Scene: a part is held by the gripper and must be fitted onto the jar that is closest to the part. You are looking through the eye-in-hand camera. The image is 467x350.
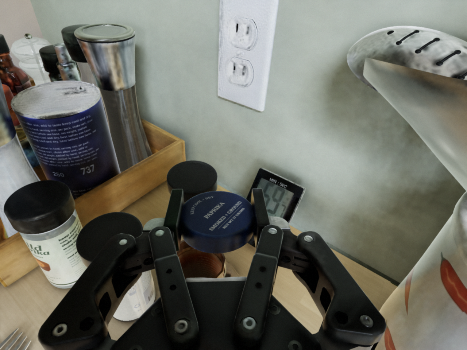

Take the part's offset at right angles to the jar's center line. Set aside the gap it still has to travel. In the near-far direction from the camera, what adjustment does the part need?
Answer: Move it nearer the camera.
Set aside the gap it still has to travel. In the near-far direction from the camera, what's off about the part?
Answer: It's too far from the camera.
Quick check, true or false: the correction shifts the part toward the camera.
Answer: True
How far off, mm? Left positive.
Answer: -15.3 mm
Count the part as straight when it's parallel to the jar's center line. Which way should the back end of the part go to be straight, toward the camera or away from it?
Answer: Toward the camera, by 10°.
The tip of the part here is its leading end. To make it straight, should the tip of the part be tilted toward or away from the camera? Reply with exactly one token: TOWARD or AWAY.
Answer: AWAY
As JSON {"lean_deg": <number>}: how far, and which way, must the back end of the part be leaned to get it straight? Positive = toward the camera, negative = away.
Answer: {"lean_deg": 10}
